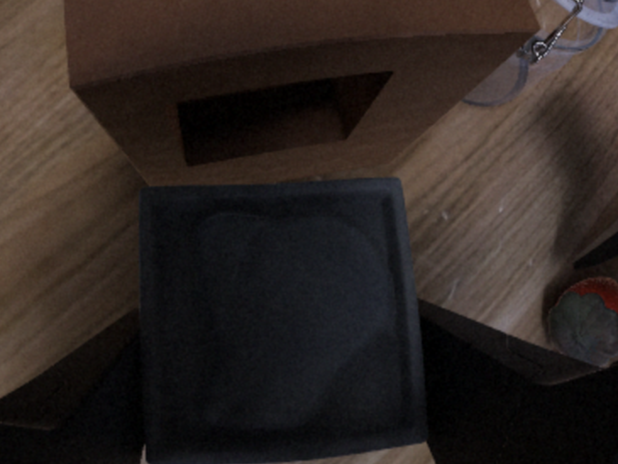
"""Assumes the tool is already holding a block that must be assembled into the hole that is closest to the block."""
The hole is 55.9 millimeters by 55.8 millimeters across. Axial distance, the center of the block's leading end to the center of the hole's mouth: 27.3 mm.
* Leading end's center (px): x=265, y=218
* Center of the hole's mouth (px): x=274, y=124
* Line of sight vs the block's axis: 72 degrees
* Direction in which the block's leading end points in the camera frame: [-0.05, -0.97, 0.25]
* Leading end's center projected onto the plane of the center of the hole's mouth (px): x=244, y=119
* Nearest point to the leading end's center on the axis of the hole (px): x=294, y=218
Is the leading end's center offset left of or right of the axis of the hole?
Left
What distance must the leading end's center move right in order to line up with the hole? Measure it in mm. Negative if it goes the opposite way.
7.7
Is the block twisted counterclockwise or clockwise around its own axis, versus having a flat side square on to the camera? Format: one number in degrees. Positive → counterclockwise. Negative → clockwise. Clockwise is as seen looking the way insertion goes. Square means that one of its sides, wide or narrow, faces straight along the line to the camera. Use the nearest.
-5
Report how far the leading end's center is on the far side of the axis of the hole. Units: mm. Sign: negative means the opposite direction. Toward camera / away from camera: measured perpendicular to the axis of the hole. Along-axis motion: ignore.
-9.7
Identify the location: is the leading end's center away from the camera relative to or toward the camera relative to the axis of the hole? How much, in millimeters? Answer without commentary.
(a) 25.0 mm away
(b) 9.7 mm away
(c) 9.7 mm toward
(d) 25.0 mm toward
c
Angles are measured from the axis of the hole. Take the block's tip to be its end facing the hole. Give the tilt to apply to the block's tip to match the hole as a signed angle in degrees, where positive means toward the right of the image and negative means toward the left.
-6°
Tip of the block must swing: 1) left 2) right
1
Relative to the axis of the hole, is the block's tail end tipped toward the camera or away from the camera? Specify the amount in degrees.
Toward, 10 degrees
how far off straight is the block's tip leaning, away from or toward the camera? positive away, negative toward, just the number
+10°
